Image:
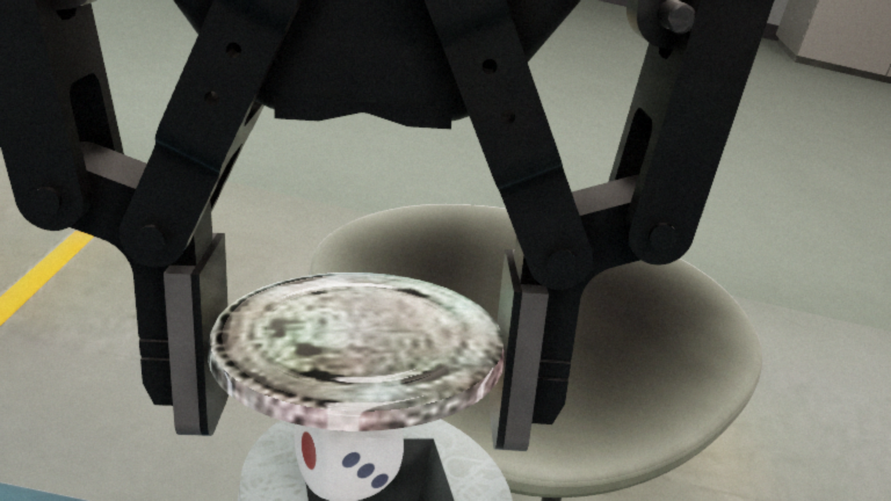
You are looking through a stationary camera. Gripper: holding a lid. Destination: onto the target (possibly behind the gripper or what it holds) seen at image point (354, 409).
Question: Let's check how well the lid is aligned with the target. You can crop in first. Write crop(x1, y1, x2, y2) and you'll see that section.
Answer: crop(220, 41, 680, 501)
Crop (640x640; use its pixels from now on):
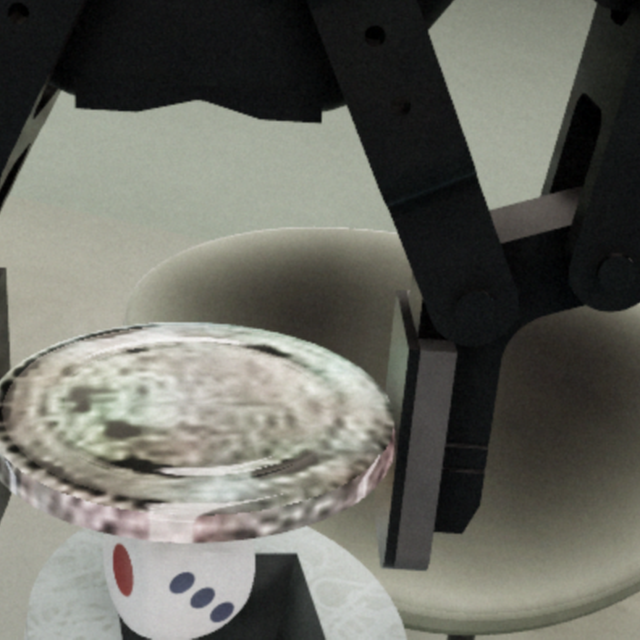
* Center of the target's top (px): (186, 512)
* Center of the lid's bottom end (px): (192, 426)
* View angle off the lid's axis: 61 deg
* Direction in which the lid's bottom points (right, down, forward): [-0.06, 0.92, 0.38]
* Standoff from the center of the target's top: 9.0 mm
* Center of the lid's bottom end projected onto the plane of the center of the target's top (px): (183, 475)
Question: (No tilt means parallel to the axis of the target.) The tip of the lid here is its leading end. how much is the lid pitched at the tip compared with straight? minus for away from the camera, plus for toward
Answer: +5°
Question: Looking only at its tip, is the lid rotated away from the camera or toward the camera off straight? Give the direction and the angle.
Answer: Toward the camera, 5°
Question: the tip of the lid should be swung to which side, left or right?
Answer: left
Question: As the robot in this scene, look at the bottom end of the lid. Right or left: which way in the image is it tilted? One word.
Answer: right
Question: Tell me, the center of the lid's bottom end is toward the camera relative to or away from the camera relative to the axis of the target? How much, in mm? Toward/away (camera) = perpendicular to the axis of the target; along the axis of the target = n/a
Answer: 8.5 mm away
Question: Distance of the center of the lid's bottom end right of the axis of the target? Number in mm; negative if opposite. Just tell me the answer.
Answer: -1.5
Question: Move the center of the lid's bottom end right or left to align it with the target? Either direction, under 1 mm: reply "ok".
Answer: Right
